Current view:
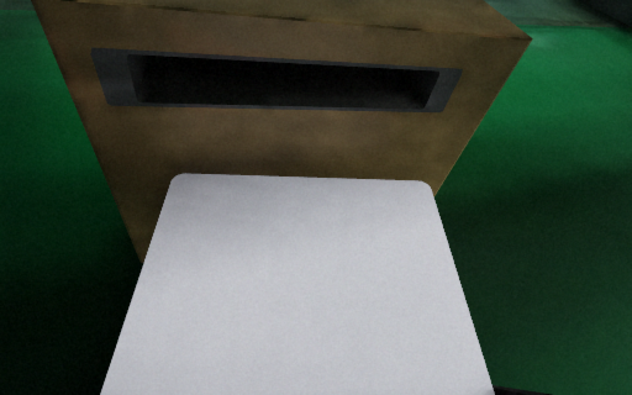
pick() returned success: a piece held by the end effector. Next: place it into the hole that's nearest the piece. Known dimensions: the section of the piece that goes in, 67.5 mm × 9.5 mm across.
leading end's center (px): (303, 187)
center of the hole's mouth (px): (298, 86)
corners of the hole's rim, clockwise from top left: (125, 54), (441, 71), (423, 109), (137, 102)
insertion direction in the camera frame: [-0.19, -0.75, 0.63]
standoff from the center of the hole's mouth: 7.4 mm
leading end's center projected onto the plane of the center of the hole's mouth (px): (299, 168)
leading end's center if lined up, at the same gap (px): (303, 105)
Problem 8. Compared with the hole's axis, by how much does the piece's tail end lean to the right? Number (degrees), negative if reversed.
-10
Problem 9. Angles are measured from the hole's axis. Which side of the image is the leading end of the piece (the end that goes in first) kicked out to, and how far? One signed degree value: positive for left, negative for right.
-10°
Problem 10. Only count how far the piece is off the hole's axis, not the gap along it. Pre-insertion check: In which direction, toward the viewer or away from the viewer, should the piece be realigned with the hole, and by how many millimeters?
Toward the viewer, 26.0 mm
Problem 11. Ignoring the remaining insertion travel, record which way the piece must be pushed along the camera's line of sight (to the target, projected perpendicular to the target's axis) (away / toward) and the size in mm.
Toward, 26.0 mm
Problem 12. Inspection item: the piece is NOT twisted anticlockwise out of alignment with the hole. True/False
False
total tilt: 10°
